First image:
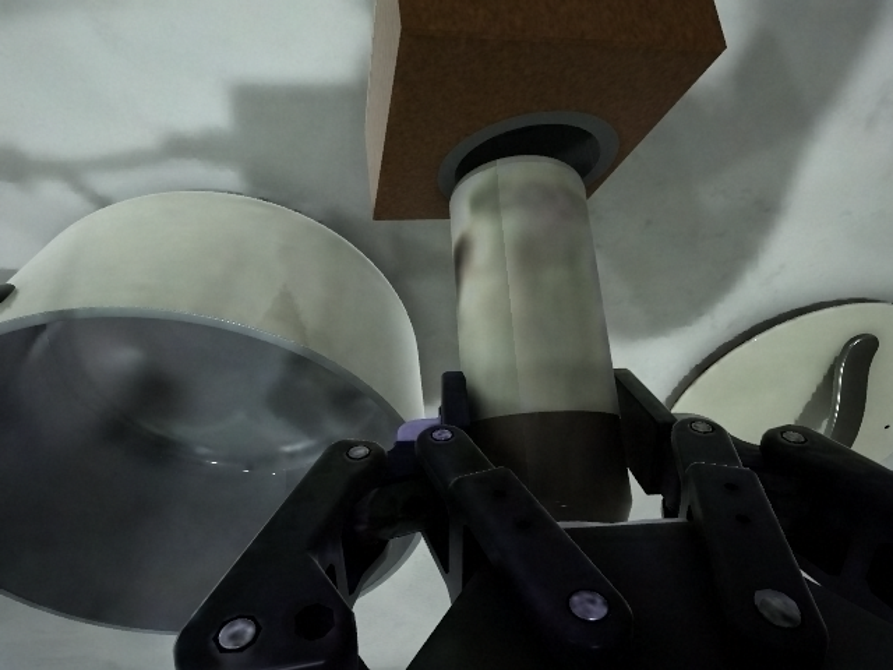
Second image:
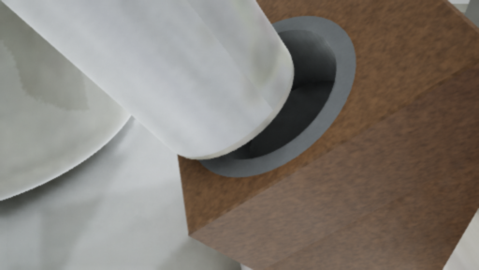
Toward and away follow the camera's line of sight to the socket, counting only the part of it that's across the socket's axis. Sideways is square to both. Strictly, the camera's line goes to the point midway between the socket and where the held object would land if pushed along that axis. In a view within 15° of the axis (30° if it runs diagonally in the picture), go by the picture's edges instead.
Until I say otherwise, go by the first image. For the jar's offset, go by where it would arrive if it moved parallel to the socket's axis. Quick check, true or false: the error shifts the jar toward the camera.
False
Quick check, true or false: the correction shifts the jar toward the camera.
True
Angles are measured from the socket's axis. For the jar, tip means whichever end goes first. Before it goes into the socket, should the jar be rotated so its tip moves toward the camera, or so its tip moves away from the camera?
It should be rotated so its tip moves toward the camera.
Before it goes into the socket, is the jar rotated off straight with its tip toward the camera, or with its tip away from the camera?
It's rotated with its tip away from the camera.
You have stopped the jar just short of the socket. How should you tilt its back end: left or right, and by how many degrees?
Right, 4°
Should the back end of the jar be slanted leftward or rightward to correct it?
It should be slanted rightward.
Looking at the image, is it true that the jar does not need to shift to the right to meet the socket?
No
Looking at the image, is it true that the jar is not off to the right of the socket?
Yes
